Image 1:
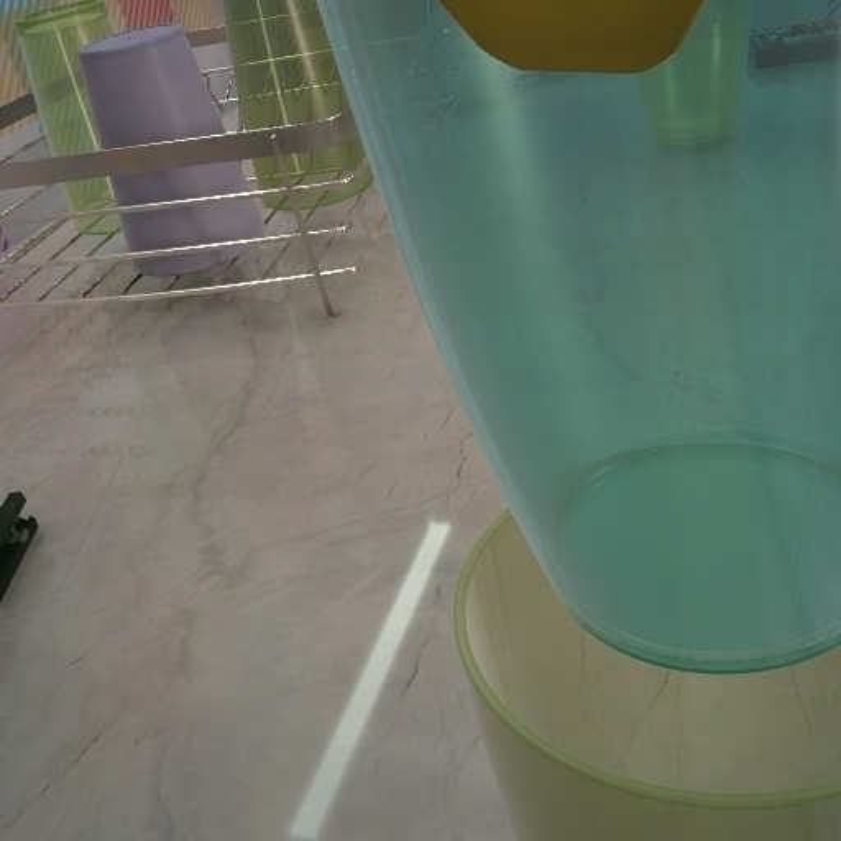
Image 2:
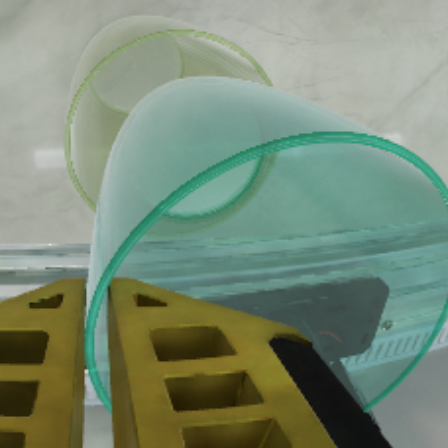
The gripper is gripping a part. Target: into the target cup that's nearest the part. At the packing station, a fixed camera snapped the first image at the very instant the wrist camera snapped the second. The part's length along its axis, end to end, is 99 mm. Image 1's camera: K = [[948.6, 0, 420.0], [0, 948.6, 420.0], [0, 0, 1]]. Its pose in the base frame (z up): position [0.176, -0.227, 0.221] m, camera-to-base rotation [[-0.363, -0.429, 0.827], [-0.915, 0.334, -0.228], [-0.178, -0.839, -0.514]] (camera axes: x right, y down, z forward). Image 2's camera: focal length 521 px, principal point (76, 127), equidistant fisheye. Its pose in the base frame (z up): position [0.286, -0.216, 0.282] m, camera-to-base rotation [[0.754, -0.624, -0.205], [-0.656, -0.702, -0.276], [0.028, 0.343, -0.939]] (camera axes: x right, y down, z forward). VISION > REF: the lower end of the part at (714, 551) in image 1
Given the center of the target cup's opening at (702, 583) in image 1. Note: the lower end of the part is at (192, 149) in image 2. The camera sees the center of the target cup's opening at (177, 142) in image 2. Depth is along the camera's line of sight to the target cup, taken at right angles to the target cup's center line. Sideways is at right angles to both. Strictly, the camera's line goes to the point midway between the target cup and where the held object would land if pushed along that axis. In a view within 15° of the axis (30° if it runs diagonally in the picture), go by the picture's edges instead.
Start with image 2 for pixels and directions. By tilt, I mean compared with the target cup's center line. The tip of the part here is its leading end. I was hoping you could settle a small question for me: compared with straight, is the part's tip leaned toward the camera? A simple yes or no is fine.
No
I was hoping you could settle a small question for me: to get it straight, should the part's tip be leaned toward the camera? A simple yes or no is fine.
Yes
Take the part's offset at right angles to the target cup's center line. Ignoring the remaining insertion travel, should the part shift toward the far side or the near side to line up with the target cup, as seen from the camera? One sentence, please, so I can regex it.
It should shift toward the near side.
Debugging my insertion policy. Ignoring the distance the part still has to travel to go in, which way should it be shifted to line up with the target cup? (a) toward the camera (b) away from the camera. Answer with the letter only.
a
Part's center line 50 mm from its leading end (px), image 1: (688, 266)
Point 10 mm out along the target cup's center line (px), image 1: (700, 534)
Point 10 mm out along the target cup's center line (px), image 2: (183, 153)
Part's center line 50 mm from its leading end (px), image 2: (229, 214)
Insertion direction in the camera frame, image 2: [-0.03, -0.34, 0.94]
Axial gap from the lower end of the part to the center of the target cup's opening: 2.9 mm
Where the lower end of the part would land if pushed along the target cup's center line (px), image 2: (190, 146)
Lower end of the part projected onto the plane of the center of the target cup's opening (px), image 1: (714, 564)
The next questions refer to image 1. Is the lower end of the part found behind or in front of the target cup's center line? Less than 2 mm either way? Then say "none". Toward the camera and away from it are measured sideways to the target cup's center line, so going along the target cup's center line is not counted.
Behind
